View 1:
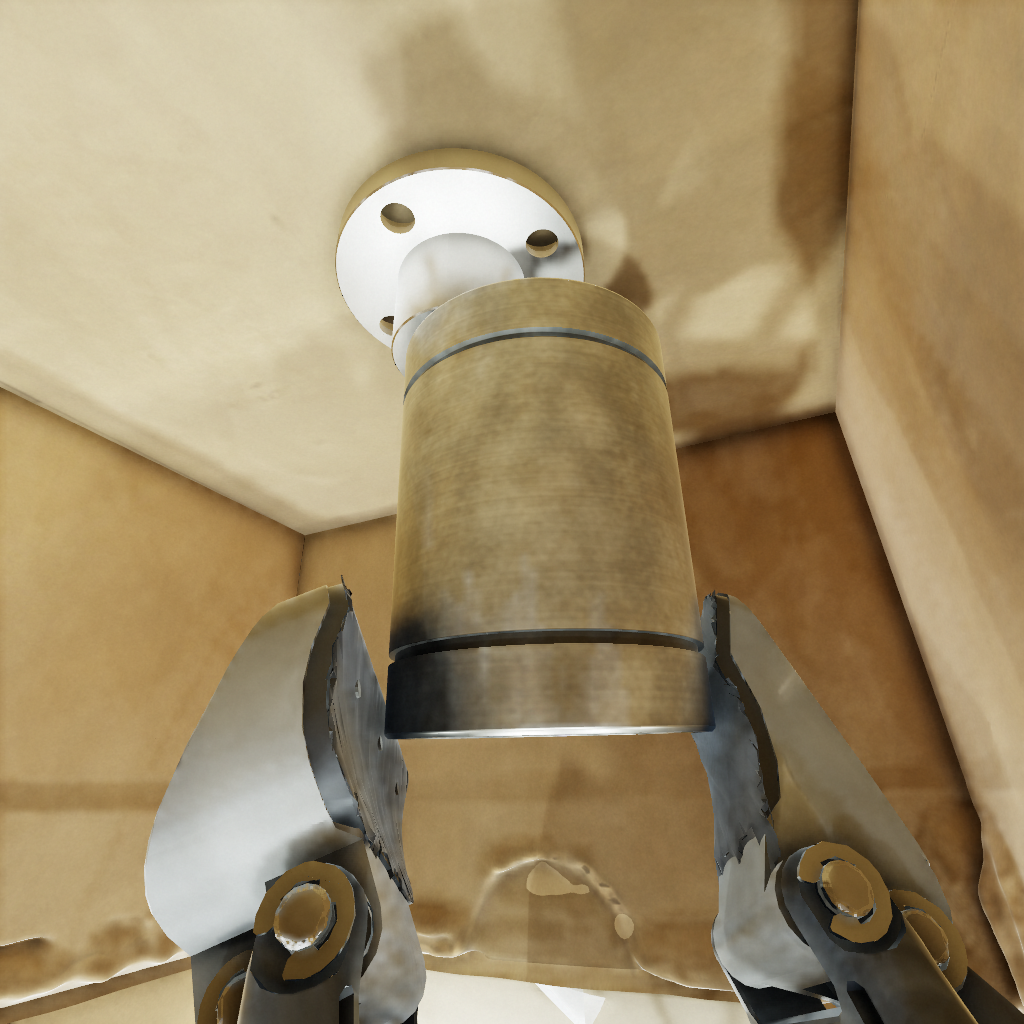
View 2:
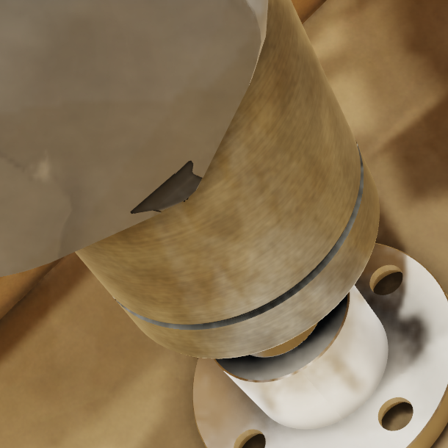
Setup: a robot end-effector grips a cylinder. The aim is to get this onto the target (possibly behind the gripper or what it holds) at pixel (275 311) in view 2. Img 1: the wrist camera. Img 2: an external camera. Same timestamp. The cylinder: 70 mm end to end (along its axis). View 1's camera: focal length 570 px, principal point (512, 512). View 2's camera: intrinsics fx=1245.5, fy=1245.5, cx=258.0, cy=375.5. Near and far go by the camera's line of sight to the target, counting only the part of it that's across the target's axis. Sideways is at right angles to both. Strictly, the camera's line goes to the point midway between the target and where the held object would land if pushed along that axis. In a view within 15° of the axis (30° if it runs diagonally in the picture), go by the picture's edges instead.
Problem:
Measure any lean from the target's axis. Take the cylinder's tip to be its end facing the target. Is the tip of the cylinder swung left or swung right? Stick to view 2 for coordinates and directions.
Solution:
It's swung left.

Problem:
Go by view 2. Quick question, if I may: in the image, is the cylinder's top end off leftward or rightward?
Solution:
It is off 4.3° rightward.

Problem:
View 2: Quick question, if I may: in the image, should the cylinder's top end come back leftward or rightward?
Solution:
It should come back 4.3° leftward.

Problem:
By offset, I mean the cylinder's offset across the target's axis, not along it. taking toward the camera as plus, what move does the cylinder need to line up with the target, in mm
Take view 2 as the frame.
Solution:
+14.5 mm

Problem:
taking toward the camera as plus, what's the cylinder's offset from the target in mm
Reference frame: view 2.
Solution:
-14.5 mm

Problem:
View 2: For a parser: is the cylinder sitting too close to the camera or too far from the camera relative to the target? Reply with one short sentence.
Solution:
It is too far from the camera.
